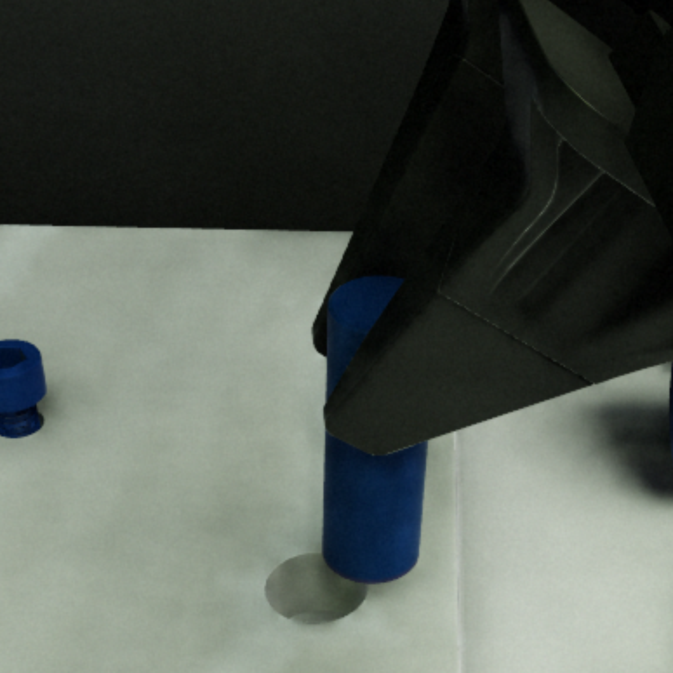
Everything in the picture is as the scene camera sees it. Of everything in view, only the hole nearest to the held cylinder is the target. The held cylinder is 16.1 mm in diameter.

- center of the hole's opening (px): [316, 586]
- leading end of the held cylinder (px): [370, 552]
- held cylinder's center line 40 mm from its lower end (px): [380, 354]
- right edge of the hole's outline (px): [367, 584]
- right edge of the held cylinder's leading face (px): [419, 552]
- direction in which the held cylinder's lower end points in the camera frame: [-0.09, 0.80, 0.60]
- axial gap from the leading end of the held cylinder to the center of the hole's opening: 4 mm
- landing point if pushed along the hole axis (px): [371, 572]
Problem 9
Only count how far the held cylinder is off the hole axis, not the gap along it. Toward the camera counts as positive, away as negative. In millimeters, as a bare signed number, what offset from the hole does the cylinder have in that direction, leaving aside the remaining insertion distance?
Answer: -3
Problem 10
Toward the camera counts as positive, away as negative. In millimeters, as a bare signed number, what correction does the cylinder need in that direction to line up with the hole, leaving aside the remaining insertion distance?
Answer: 3
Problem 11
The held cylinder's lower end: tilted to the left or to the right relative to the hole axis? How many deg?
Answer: left, 2.6°
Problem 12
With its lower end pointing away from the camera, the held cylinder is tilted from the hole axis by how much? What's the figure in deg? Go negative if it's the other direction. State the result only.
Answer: 0.6
